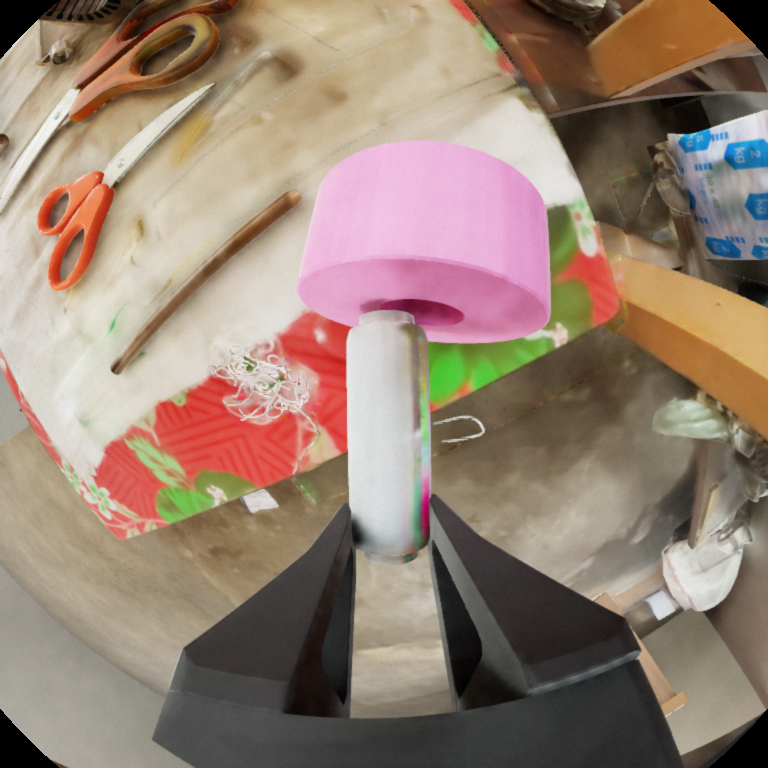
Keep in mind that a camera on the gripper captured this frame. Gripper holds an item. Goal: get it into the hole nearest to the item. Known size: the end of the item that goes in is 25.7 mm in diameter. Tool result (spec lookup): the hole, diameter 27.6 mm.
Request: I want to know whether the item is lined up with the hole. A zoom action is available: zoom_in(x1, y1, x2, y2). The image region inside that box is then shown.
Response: zoom_in(170, 250, 550, 630)
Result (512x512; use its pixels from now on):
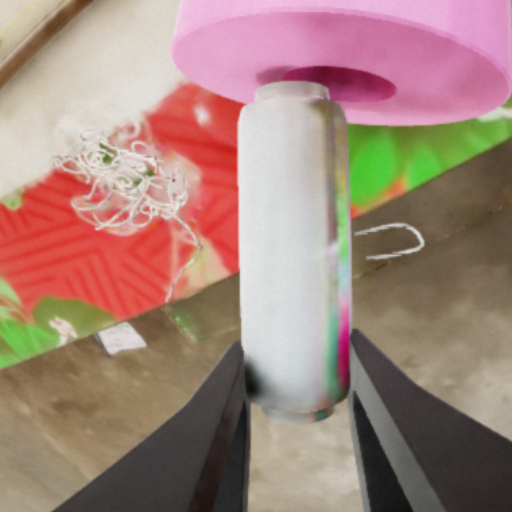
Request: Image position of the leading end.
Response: (291, 91)
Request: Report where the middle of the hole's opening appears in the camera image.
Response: (339, 85)
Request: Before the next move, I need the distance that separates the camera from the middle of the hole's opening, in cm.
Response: 11.3 cm
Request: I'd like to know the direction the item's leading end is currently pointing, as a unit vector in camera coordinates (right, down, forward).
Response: [-0.02, -1.00, 0.10]
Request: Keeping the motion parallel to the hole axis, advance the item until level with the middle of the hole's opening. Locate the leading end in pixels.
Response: (293, 81)
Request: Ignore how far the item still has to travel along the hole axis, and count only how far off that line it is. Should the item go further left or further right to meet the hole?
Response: right
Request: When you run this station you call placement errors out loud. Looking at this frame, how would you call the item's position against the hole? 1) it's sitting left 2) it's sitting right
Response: 1
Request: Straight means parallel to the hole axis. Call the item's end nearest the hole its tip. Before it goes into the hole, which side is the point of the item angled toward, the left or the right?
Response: It's angled toward the left.
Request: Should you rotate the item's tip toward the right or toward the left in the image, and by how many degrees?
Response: Toward the right, 8°
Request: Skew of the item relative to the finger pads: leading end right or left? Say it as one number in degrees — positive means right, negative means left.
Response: 1
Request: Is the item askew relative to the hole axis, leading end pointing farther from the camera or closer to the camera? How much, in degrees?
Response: 1° farther
